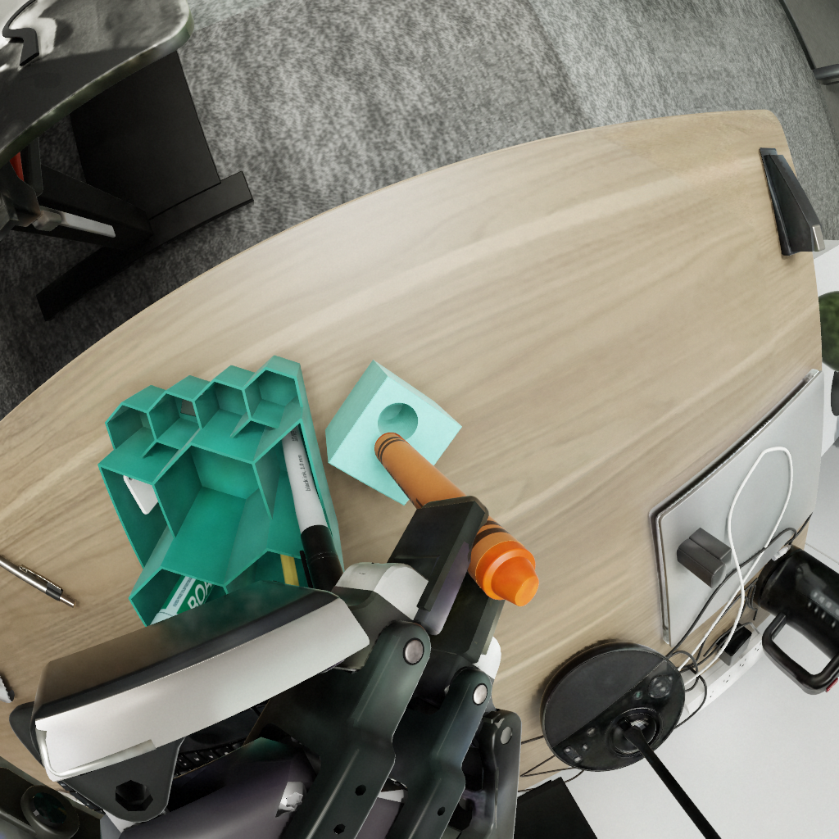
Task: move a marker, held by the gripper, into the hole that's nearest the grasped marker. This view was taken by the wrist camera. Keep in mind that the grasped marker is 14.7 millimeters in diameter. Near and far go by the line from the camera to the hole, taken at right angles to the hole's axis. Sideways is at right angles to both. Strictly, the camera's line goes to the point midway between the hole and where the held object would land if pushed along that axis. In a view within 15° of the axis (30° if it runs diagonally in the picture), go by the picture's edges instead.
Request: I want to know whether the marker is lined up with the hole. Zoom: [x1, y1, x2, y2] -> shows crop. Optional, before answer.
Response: [320, 370, 460, 510]
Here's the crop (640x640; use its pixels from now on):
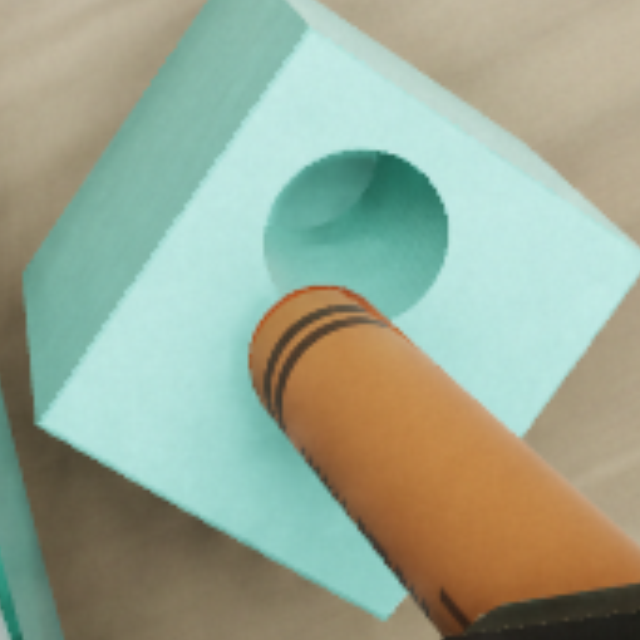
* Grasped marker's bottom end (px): (317, 353)
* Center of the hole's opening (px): (357, 240)
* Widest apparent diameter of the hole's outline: 189 px
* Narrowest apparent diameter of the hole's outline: 176 px
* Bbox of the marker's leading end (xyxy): [246, 282, 387, 422]
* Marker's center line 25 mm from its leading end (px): (391, 433)
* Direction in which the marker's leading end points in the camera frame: [-0.32, -0.22, 0.92]
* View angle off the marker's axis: 22 degrees
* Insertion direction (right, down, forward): [-0.23, -0.28, 0.93]
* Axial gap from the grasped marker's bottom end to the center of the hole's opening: 0.0076 m
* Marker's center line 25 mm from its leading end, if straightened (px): (365, 450)
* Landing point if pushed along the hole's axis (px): (304, 328)
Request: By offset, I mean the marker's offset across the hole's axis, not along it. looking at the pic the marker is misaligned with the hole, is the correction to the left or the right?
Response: to the right
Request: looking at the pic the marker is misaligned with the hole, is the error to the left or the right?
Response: to the left
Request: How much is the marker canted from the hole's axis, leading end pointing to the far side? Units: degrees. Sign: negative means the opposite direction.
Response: 0
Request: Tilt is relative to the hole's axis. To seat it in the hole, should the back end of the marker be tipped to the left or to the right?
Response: left
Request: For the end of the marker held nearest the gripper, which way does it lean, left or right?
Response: right
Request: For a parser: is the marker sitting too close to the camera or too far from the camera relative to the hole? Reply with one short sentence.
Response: It is too far from the camera.
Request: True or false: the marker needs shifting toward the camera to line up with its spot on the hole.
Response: True
